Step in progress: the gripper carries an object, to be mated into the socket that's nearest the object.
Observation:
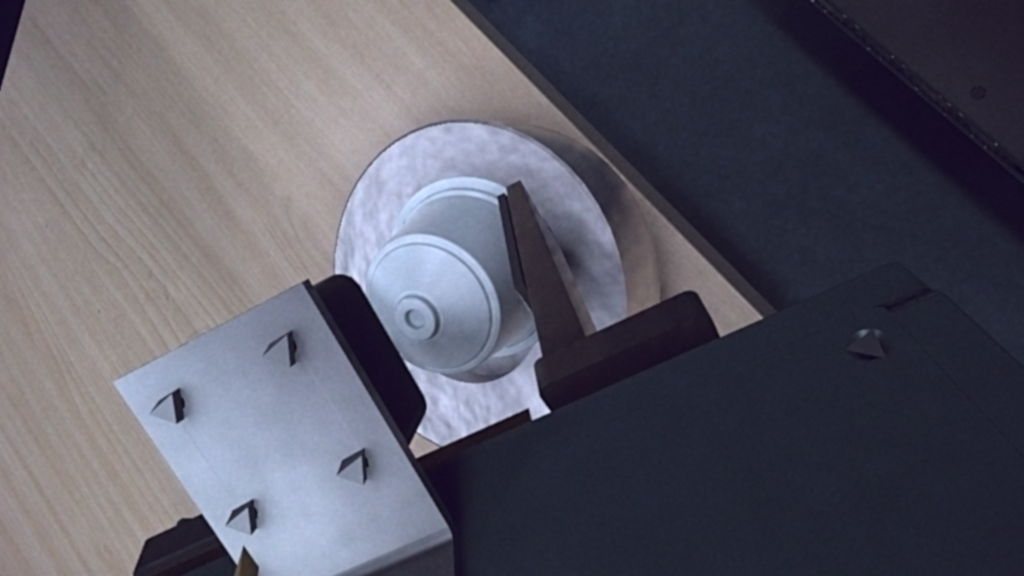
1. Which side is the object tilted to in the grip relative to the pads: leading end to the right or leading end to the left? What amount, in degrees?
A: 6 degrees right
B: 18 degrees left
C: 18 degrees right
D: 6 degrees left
C
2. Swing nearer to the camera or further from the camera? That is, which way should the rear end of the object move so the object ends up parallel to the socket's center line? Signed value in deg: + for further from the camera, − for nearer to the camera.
4
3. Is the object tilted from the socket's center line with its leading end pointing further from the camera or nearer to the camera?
Further
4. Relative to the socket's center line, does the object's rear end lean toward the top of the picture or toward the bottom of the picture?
Down
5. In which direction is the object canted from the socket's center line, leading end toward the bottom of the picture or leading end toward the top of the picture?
Up
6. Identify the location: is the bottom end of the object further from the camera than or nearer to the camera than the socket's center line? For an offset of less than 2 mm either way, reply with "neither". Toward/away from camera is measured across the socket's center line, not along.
Nearer
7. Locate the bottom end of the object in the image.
(475, 269)
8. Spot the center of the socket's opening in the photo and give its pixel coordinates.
(461, 296)
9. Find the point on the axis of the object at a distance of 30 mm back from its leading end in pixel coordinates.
(426, 309)
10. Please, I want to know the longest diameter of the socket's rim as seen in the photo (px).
181 px
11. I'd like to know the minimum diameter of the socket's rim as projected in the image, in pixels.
147 px
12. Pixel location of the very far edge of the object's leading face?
(402, 294)
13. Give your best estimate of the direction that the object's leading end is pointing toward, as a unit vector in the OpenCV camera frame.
[0.36, -0.36, 0.86]
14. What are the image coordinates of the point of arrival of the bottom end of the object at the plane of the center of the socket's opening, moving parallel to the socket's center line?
(510, 259)
